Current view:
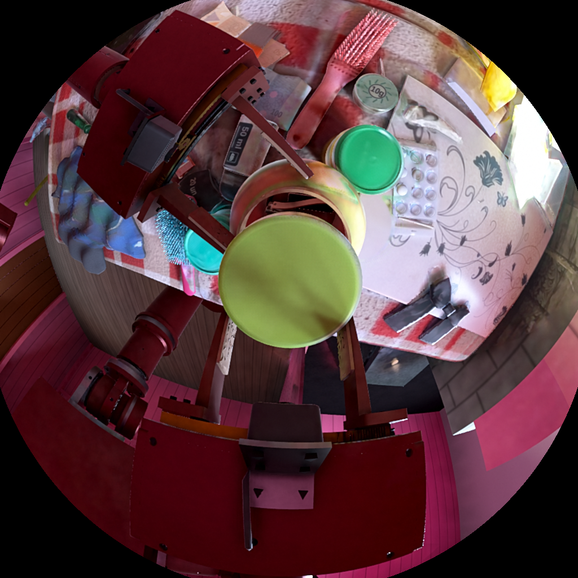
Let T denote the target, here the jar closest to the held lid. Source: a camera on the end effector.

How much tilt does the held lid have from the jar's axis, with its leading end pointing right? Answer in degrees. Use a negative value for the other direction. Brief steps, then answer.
Leading end at (290, 280)
10 mm back along its center line: (290, 286)
If it were straight, that would be at (288, 289)
The difference has a component of 1.0 px right
At about 1.72 px/mm, that's 1.0 / 1.72 = 0.6 mm
Its tail end leans asin(0.6 / 10) = 3° that way, so its leading end points left
Answer: -3
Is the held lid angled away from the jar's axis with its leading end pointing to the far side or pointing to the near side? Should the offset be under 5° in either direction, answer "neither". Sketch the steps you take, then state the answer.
If it were straight, the held lid would be seen about 32° from end-on
It's seen about 22° from end-on
Its tail end leans 32 - 22 = 10° to the near side, so its leading end points to the far side
Answer: far side
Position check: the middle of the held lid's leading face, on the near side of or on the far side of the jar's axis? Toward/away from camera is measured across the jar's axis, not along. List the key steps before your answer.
Leading end at (290, 280), jar at (292, 248)
Gap along the axis ≈ 16.7 mm
Pushed straight on, it lands at (292, 267)
Its miss has a component of 19.1 px to the far side
Scale that way ≈ 1.33 px/mm
Offset = 19.1 / 1.33 = 14.4 mm
Answer: far side
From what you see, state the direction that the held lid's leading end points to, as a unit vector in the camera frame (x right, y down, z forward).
[0.01, -0.41, 0.91]
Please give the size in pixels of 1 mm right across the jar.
1.5
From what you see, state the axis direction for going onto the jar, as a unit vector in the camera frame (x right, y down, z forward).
[0.10, -0.55, 0.83]
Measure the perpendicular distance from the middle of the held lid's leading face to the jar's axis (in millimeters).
14.5
